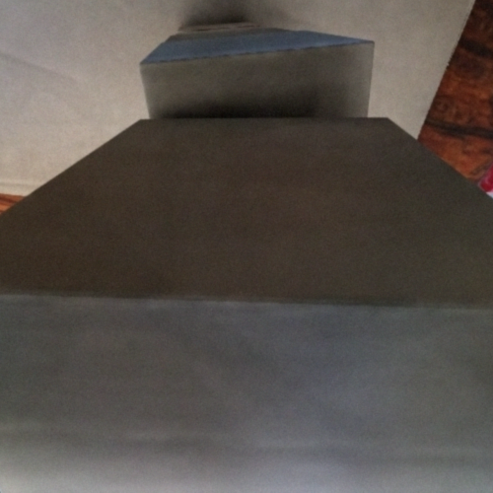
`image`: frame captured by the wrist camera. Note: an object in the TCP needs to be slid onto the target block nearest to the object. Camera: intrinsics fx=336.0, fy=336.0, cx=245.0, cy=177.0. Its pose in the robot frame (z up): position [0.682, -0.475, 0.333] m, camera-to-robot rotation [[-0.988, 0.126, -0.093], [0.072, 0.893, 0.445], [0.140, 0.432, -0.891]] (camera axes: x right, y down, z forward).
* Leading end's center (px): (261, 226)
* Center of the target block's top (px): (265, 166)
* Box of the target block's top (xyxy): [135, 40, 376, 266]
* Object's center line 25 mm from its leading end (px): (258, 292)
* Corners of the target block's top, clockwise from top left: (135, 62), (376, 40), (358, 239), (177, 266)
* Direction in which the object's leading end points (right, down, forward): [0.07, -0.40, 0.92]
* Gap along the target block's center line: 9 mm
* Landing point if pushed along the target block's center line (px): (255, 209)
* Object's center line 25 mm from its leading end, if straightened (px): (282, 295)
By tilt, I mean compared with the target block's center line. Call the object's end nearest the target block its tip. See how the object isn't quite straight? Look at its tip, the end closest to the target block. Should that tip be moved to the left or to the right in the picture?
Left
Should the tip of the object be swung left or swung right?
It should be swung left.
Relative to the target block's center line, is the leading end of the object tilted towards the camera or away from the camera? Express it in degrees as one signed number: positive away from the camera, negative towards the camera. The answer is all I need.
6
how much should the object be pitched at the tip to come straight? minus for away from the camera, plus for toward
+6°
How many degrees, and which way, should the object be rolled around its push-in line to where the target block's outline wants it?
3° counterclockwise.
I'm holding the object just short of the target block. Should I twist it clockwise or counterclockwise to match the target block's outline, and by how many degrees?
Counterclockwise, 3 degrees.
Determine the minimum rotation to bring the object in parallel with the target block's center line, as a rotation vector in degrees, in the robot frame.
[-3, -12, 0]
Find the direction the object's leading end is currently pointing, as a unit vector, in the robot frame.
[-0.20, 0.06, -0.98]
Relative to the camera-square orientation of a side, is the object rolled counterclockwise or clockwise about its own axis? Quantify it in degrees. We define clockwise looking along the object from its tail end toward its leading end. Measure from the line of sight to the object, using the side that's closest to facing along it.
2 degrees counterclockwise
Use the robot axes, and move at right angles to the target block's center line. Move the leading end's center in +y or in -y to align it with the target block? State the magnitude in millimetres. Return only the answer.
14 mm -y
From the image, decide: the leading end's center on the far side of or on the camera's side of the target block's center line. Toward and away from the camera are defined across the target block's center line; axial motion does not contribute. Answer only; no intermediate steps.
Far side
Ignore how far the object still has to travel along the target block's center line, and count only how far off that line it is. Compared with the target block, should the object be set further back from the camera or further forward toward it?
Further forward
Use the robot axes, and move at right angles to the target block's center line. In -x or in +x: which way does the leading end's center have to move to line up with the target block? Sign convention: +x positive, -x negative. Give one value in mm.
-4
